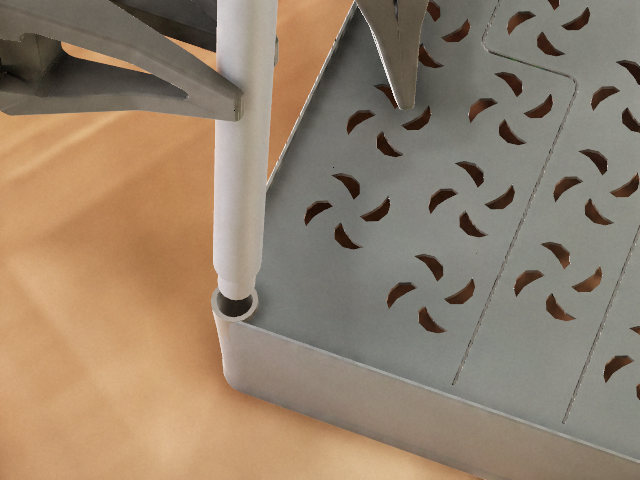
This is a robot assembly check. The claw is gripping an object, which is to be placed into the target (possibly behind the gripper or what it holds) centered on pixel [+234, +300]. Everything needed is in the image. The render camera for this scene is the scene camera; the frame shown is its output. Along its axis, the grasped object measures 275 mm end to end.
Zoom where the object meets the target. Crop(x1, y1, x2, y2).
crop(130, 190, 310, 370)
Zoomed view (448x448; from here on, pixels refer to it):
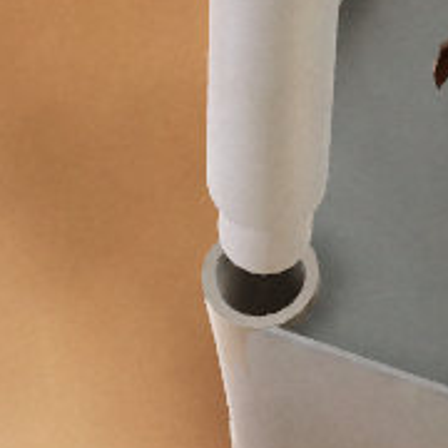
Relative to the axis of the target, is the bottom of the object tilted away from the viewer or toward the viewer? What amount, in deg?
4° away
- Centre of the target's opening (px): (260, 274)
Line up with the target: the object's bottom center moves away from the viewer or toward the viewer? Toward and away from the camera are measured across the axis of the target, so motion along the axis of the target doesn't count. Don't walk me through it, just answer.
Away
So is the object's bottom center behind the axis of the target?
No
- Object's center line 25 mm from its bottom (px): (268, 155)
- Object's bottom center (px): (265, 231)
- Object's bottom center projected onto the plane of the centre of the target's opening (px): (285, 324)
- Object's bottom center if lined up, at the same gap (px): (238, 180)
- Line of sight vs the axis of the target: 27°
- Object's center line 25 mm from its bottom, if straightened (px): (245, 147)
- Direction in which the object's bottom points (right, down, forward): [-0.05, 0.42, 0.91]
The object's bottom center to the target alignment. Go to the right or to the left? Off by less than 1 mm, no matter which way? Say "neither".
Left
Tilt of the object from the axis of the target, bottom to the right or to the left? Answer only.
Left
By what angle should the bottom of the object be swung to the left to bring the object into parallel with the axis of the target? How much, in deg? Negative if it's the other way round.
-6
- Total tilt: 7°
